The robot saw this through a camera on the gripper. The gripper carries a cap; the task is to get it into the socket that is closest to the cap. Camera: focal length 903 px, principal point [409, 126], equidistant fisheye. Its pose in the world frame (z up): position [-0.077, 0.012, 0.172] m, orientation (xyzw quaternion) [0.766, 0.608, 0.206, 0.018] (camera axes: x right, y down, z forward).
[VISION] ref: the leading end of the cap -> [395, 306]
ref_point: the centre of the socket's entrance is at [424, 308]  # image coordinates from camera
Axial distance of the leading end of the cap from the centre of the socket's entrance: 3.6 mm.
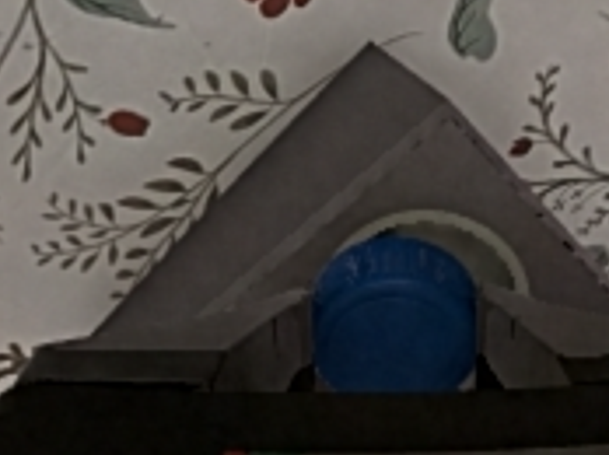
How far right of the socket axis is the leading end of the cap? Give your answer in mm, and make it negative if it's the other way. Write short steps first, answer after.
Leading end at [395, 306], socket at [424, 308]
Gap along the axis ≈ 3.6 mm
Pushed straight in, it lands at [395, 298]
Its miss has a component of 29.1 px left
Scale that way ≈ 5.48 px/mm
Offset = 29.1 / 5.48 = 5.3 mm
Answer: -5.3
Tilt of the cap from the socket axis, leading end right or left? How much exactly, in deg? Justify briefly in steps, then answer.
Leading end at [395, 306]
10 mm back along its center line: [394, 341]
If it were straight, that would be at [393, 333]
The difference has a component of 0.9 px right
At about 5.92 px/mm, that's 0.9 / 5.92 = 0.2 mm
Its back end leans asin(0.2 / 10) = 1° that way, so its leading end points left
Answer: 1° left
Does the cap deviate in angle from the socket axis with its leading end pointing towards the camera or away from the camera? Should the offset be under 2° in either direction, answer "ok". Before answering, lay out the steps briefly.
If it were straight, the cap would be seen about 27° from end-on
It's seen about 37° from end-on
Its back end leans 37 - 27 = 10° away from the camera, so its leading end points towards the camera
Answer: Towards
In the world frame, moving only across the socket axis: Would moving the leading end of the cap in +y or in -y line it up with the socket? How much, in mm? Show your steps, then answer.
Move right ≈ 5.3 mm, along [0.19, 0.93, 0.31]
Move away from the camera ≈ 2.1 mm, along [0.98, -0.21, 0.01]
y: 5.3 × 0.93 + 2.1 × -0.21 = 4.5 mm
Answer: 4.5 mm +y
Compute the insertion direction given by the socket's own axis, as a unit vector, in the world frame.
[0.08, 0.30, -0.95]
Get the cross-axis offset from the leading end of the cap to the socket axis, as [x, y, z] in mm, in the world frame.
[3.1, 4.5, 1.6]
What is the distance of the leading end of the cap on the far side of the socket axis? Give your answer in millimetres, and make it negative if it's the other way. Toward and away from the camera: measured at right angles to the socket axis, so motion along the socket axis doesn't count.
-2.1
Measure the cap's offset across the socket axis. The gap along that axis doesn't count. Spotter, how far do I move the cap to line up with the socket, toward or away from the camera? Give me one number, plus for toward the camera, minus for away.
-2.1 mm
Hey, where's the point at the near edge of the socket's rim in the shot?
[426, 221]
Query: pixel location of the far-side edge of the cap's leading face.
[394, 370]
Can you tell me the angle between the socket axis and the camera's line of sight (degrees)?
27
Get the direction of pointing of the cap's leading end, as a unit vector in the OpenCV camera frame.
[0.00, -0.42, 0.91]
